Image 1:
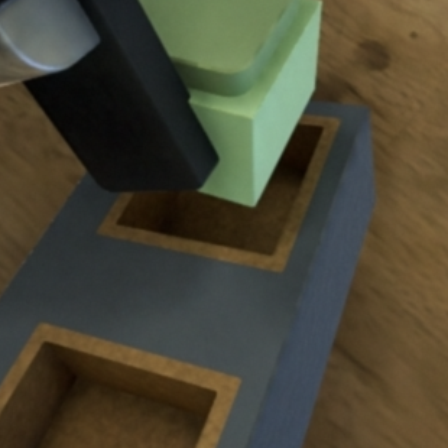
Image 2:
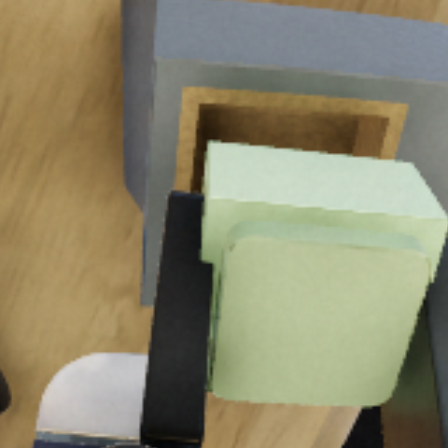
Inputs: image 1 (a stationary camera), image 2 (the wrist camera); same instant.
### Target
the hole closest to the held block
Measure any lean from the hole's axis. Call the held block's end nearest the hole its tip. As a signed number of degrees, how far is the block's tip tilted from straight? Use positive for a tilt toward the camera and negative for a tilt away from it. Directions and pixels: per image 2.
-10.1°
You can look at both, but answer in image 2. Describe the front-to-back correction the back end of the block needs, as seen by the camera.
Leaning away from the camera
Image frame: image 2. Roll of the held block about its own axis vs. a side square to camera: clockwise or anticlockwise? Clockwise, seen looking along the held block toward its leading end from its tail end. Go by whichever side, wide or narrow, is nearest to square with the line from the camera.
clockwise
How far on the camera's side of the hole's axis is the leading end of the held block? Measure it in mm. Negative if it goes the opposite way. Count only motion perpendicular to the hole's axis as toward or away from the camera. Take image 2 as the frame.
-0.1
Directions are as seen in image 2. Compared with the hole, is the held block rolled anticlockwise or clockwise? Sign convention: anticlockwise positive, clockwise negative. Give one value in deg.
-0.9
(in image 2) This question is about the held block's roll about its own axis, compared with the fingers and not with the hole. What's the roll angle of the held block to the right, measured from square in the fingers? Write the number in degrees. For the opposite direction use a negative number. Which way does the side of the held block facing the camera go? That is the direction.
-1.3
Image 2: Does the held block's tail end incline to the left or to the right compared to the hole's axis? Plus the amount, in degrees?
left, 0.4 deg
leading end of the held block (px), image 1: [204, 120]
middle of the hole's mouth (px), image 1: [223, 173]
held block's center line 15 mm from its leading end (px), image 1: [199, 52]
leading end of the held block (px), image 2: [297, 242]
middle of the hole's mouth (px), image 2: [282, 190]
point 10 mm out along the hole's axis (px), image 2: [290, 224]
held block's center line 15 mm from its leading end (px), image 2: [308, 294]
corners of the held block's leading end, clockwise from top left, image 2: [208, 140], [413, 162], [371, 328], [188, 315]
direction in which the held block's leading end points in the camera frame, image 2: [-0.06, -0.43, 0.90]
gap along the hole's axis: 14.7 mm
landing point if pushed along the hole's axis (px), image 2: [284, 190]
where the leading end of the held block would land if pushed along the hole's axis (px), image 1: [222, 174]
